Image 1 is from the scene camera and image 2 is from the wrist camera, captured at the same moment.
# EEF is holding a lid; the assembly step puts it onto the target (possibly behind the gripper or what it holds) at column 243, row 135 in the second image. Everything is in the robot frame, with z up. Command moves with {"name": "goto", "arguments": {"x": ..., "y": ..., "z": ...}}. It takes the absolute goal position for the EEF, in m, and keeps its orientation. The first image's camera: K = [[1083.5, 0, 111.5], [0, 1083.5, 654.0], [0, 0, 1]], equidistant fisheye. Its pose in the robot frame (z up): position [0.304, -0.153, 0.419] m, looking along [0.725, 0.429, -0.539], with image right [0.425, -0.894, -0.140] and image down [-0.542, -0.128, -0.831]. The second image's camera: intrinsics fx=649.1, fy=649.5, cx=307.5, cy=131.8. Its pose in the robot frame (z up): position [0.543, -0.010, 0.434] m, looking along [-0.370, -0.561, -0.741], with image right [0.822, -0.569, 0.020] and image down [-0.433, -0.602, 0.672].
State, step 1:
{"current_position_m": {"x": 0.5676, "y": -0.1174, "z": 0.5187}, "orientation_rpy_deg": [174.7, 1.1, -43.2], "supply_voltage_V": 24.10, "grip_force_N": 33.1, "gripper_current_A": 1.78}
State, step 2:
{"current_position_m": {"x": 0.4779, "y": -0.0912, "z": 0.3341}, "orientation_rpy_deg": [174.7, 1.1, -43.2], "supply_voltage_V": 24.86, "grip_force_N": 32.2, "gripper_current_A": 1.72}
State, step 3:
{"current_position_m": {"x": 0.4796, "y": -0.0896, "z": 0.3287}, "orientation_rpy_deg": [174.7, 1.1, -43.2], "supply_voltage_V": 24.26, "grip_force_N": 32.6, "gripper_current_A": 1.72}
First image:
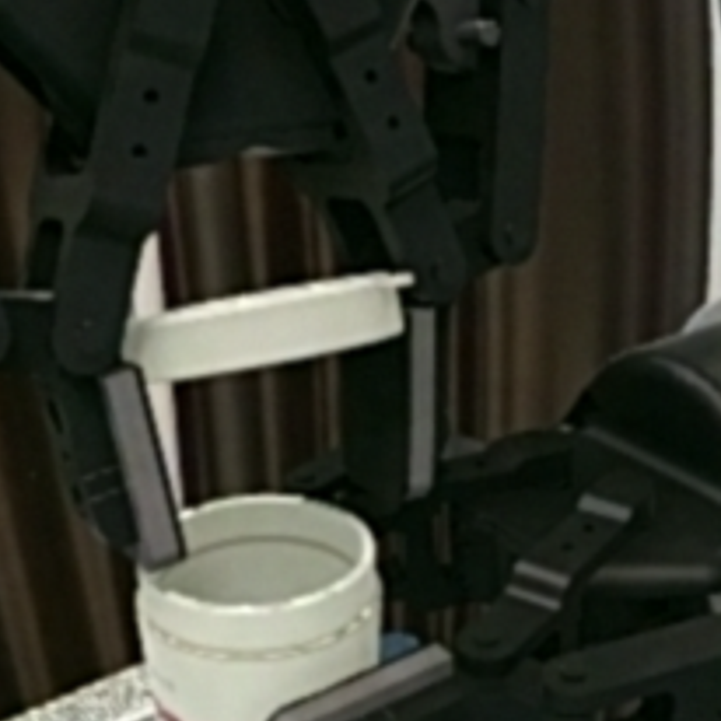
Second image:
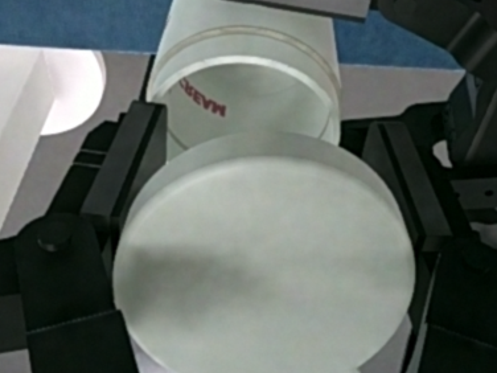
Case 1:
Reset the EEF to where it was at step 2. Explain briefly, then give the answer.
Now at {"x": 0.4796, "y": -0.0896, "z": 0.3287}
Move by {"x": -0.0017, "y": -0.0016, "z": 0.0054}
x: 0.4796 - 0.0017 = 0.4779
y: -0.0896 - 0.0016 = -0.0912
z: 0.3287 + 0.0054 = 0.3341
Answer: {"name": "goto", "arguments": {"x": 0.4779, "y": -0.0912, "z": 0.3341}}

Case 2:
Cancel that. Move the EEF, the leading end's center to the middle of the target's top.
{"name": "goto", "arguments": {"x": 0.4729, "y": -0.0881, "z": 0.2925}}

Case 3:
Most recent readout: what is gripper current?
1.72 A
